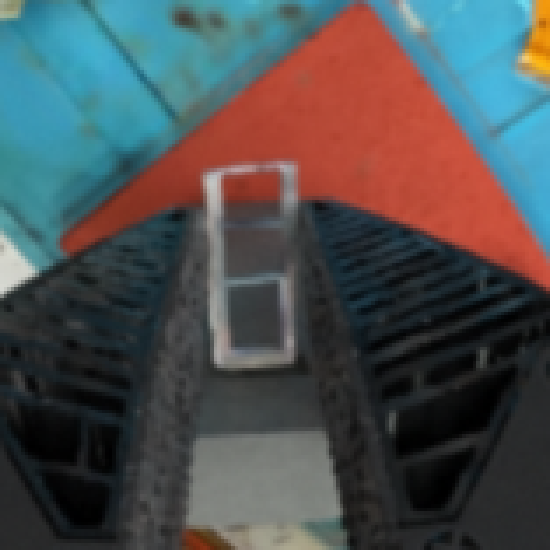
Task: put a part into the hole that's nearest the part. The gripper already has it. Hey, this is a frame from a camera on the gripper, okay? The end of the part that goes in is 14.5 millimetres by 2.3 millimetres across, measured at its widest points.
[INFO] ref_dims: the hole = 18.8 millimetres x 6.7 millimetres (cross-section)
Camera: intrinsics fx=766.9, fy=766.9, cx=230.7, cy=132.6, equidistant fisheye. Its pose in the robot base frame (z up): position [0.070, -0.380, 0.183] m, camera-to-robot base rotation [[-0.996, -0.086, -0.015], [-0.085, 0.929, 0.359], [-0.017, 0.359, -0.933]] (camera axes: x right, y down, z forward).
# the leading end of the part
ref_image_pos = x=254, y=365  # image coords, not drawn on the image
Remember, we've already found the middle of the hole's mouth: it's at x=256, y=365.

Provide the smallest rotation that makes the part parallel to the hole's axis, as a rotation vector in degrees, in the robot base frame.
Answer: [-4, 0, 0]
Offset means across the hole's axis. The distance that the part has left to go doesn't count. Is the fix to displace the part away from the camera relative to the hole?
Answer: Yes
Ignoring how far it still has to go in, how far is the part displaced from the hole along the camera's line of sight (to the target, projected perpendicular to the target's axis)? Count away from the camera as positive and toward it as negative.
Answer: -2.3 mm
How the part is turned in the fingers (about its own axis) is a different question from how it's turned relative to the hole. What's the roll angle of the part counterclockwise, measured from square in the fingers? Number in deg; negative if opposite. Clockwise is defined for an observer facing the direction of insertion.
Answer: 4
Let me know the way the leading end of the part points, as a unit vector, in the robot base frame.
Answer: [-0.12, 0.99, 0.07]
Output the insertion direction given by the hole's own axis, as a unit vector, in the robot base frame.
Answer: [-0.12, 0.99, 0.00]
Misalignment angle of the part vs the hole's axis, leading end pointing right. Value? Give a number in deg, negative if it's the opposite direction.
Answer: 0
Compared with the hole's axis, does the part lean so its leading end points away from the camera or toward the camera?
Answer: toward
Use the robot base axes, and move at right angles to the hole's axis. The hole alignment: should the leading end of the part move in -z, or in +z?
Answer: -z
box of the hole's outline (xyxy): [203, 352, 311, 379]
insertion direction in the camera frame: [0.03, 0.93, 0.36]
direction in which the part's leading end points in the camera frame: [0.04, 0.96, 0.29]
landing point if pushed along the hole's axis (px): x=255, y=374
